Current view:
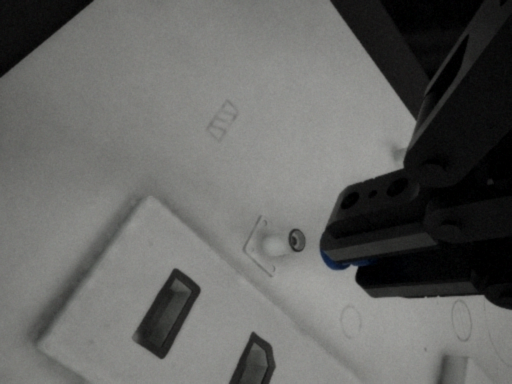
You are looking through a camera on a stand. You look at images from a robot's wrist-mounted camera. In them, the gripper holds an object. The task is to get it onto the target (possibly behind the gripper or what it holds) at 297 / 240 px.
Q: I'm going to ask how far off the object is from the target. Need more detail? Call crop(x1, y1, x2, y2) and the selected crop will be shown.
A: crop(270, 190, 370, 290)
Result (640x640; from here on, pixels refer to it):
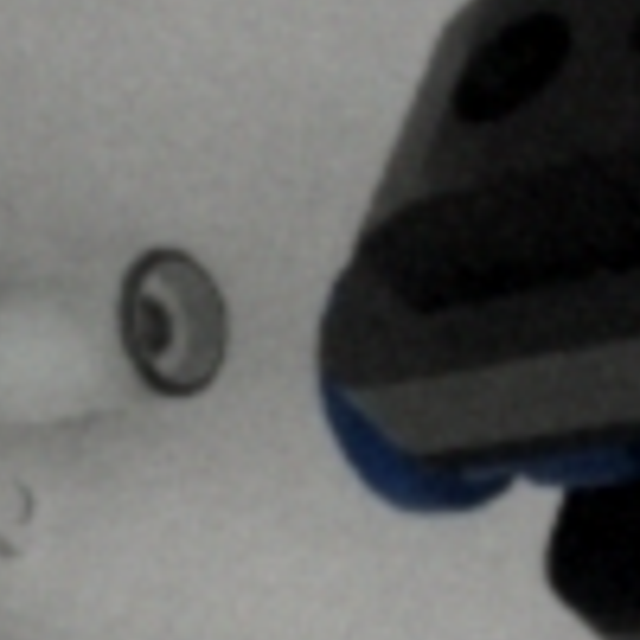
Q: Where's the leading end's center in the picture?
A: x=405, y=379
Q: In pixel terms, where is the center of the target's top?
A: x=179, y=321
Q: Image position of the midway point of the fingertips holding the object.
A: x=637, y=353
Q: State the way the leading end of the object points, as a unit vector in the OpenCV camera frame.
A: [-0.63, 0.22, 0.75]
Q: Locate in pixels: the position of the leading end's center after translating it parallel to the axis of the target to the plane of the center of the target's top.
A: x=236, y=405
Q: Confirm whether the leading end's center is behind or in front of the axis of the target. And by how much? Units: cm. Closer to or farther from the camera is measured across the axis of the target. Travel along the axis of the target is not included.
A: Behind, 0.3 cm
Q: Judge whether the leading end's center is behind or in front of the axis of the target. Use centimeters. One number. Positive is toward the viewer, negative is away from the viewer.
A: -0.3
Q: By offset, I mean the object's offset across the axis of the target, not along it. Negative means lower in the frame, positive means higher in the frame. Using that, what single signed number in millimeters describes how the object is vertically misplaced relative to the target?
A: -5 mm
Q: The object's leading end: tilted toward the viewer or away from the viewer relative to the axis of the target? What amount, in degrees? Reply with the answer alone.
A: Away, 1.7 degrees
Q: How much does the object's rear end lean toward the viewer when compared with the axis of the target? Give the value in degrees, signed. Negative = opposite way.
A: 1.7
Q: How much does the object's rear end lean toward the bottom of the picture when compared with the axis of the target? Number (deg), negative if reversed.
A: -0.9
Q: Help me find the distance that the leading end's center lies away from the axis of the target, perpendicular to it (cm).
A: 0.6 cm
